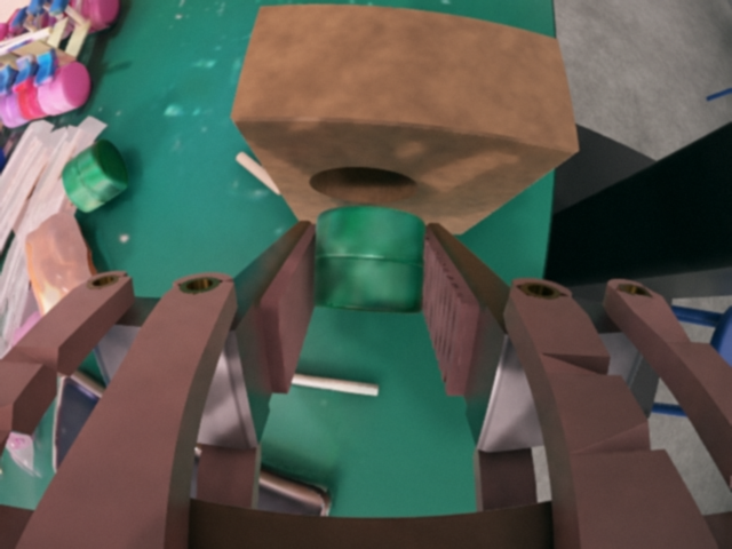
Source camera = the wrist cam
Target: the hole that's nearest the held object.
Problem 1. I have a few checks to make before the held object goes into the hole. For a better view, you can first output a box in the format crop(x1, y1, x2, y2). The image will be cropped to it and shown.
crop(210, 110, 470, 370)
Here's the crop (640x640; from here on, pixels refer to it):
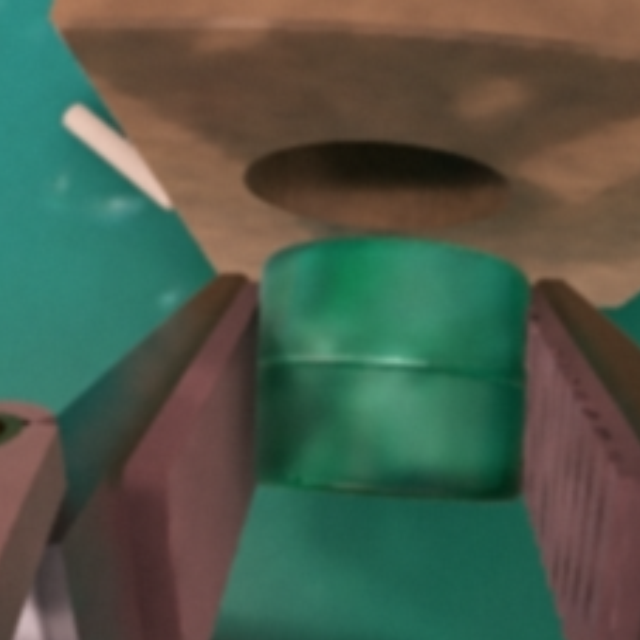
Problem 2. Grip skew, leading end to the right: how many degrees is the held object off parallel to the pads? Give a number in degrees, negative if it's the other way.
+3.0
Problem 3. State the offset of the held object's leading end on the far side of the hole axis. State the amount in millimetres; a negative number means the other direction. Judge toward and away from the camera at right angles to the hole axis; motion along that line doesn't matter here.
-3
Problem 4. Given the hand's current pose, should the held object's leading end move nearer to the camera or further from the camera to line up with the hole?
further
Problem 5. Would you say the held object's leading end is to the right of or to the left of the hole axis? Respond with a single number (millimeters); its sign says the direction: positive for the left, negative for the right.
-3
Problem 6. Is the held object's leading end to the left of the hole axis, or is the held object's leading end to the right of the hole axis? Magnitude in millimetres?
3 mm right
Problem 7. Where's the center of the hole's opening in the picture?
(379, 190)
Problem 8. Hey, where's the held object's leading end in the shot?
(397, 269)
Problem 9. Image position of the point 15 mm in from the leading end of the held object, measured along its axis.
(388, 395)
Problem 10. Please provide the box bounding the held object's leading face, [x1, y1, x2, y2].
[264, 233, 530, 296]
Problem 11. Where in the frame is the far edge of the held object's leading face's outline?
(393, 295)
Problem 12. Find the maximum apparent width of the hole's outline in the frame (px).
273
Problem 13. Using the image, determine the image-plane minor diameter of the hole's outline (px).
86
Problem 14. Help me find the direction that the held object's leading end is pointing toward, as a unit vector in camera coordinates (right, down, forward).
[0.07, -0.99, 0.08]
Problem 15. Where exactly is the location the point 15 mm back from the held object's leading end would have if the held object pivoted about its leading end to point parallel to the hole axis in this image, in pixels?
(389, 395)
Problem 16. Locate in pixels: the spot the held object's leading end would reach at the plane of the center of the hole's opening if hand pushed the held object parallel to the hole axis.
(402, 184)
